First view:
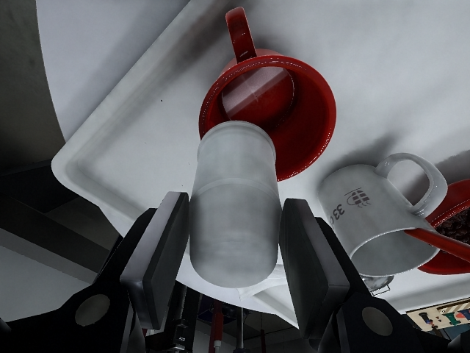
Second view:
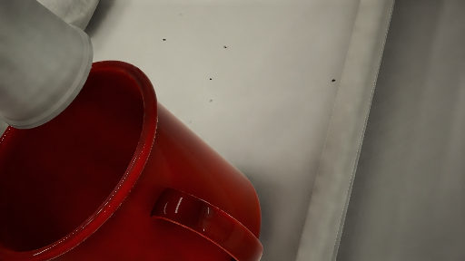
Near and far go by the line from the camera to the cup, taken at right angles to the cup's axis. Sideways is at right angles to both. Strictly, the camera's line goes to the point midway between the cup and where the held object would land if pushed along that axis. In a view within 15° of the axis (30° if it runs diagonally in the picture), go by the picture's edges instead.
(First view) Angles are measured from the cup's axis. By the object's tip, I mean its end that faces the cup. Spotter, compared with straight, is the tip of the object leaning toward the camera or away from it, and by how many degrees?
Away from the camera, 3°

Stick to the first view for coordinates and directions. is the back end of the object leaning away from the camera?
no

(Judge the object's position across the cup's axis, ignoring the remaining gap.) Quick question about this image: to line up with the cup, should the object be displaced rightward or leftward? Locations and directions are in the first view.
It should be displaced rightward.
